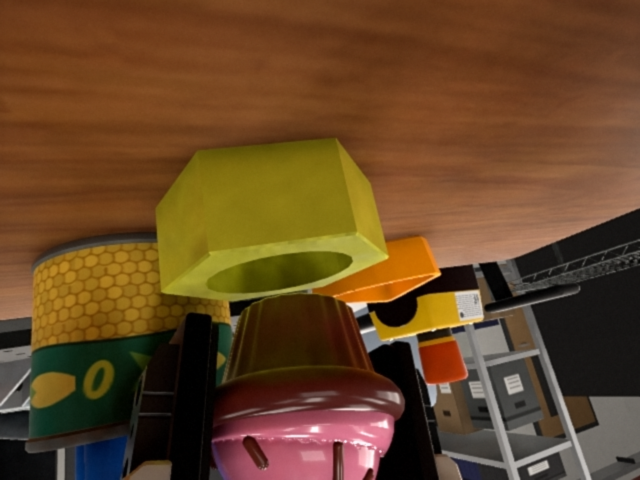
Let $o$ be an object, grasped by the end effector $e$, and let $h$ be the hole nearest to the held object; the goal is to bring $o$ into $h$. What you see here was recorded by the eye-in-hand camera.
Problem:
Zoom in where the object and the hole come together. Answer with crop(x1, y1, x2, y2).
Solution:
crop(150, 100, 530, 480)
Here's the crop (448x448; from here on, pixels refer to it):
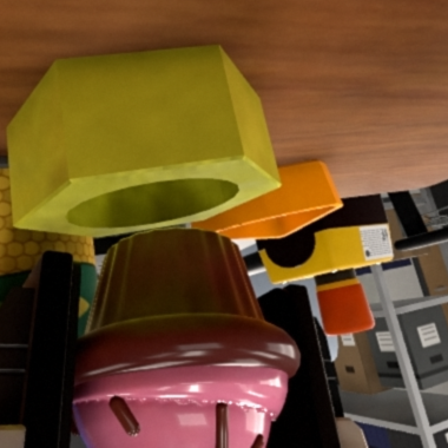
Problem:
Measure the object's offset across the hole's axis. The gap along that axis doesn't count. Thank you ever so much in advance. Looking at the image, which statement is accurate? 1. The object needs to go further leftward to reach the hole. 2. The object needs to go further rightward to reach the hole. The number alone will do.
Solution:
1
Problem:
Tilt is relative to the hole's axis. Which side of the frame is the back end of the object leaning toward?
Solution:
Left
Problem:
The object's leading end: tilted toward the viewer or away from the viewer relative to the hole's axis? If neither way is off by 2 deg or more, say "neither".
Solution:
Away
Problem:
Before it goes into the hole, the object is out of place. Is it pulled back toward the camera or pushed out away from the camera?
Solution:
Pushed out
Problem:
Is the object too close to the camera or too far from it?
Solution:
Too far
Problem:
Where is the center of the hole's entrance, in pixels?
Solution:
[154, 206]
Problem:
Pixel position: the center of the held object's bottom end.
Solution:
[172, 255]
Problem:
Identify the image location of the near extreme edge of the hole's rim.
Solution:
[149, 182]
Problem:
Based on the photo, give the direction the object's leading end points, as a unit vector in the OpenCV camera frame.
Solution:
[-0.08, -0.83, 0.55]
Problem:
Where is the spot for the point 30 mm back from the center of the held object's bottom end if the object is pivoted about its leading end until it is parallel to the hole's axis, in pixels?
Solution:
[195, 387]
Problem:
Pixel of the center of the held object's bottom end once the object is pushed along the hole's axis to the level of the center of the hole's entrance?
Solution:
[165, 212]
